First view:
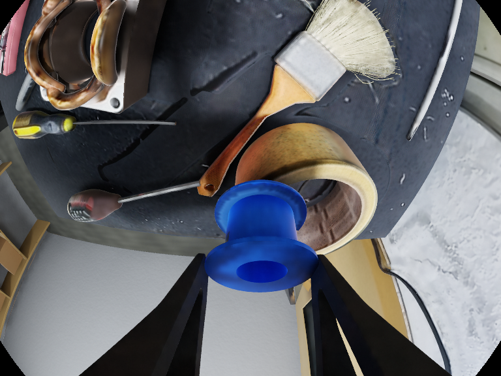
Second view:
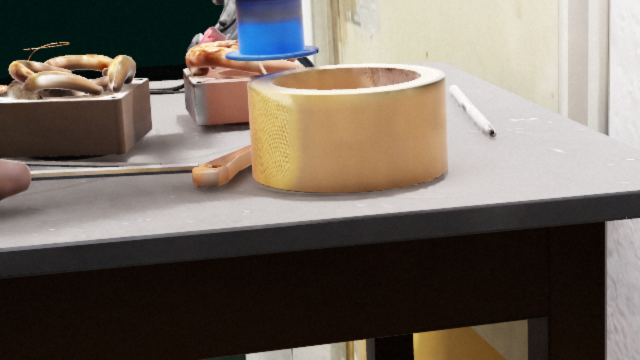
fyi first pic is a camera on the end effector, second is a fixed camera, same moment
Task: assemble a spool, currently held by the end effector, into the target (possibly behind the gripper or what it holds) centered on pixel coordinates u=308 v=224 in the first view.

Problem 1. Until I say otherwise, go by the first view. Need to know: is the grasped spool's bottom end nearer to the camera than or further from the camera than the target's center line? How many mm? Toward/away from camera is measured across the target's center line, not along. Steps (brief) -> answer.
The first view: leading end at (260, 216), target at (308, 224)
The second view: leading end at (272, 54), target at (346, 77)
Let g be the gap along the axis, d the offset away from the first view's camera, and s the offset to the right in the first view
s ≈ -27.7 mm
In the first view it looks -10.8 mm out along the axis: 0.8 g + 0.6 d + 0.07 s = -10.8
In the second view it looks 13.9 mm out along the axis: 0.99 g - 0.13 d + 0.07 s = 13.9
Solving: g = 12.0 mm, d = -30.7 mm
Answer: 30.7 mm nearer
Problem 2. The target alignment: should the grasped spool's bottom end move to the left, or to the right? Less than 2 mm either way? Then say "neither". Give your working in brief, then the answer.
Leading end at (260, 216), target at (308, 224)
Gap along the axis ≈ 12.0 mm
Pushed straight in, it lands at (260, 200)
Its miss has a component of 43.6 px to the left
Scale that way ≈ 1.57 px/mm
Offset = 43.6 / 1.57 = 27.8 mm
Answer: Right
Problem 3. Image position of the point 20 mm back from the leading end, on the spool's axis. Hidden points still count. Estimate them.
(261, 246)
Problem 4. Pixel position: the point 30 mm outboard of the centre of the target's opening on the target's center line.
(317, 263)
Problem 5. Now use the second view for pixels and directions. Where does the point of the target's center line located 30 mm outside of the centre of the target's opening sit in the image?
(344, 20)
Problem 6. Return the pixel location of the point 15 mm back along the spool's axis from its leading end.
(270, 26)
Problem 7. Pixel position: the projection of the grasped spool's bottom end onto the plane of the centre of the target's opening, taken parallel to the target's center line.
(273, 77)
